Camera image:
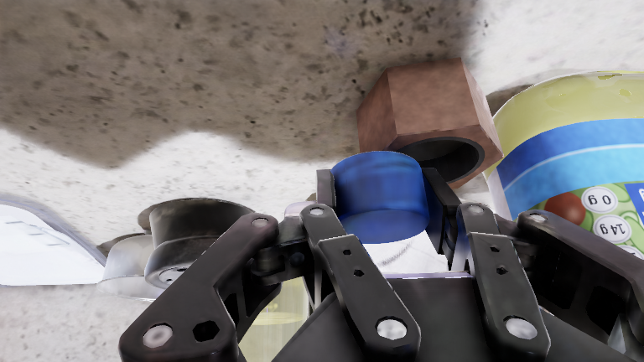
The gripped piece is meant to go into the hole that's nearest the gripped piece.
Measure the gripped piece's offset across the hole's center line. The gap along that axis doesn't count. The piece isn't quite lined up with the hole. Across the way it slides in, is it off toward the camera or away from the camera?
toward

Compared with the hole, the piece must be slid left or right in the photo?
Right

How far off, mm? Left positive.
26.7 mm
